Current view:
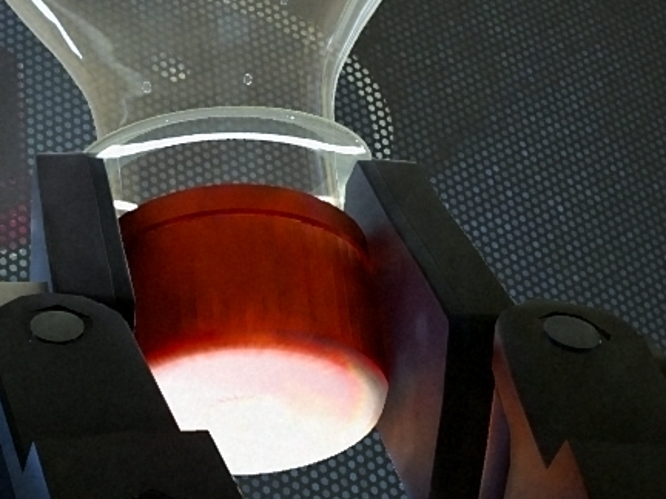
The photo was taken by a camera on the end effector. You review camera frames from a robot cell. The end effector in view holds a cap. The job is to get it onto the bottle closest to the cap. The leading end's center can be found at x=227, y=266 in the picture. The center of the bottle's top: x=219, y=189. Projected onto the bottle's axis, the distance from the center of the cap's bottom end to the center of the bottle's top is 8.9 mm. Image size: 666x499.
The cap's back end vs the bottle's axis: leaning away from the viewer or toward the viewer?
toward
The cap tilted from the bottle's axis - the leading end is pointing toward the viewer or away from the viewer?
away
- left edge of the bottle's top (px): x=68, y=200
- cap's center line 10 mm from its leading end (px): x=235, y=350
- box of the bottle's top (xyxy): [67, 120, 374, 248]
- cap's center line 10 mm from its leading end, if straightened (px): x=235, y=358
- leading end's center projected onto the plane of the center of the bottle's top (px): x=220, y=188
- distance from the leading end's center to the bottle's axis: 0.3 mm
